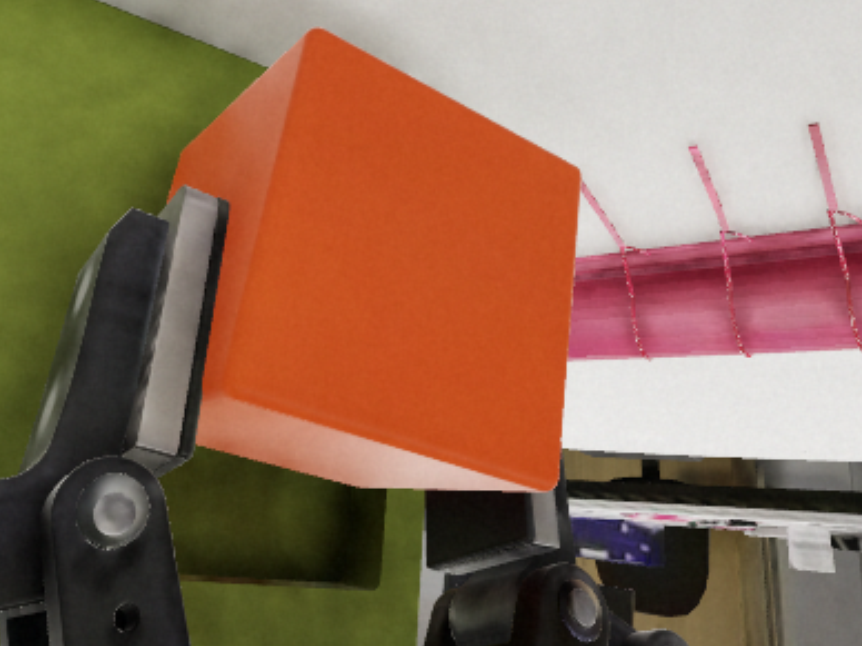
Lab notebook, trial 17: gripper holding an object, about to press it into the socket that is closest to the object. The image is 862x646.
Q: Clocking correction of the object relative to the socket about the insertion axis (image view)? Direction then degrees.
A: CCW 6 deg

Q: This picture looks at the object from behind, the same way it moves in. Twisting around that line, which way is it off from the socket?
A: Clockwise.

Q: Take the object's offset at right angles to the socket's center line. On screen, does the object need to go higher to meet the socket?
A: No

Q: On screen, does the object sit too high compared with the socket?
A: Yes

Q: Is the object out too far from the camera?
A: No

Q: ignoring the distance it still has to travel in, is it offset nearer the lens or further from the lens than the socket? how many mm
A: nearer the lens, 1.6 mm

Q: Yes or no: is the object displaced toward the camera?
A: Yes
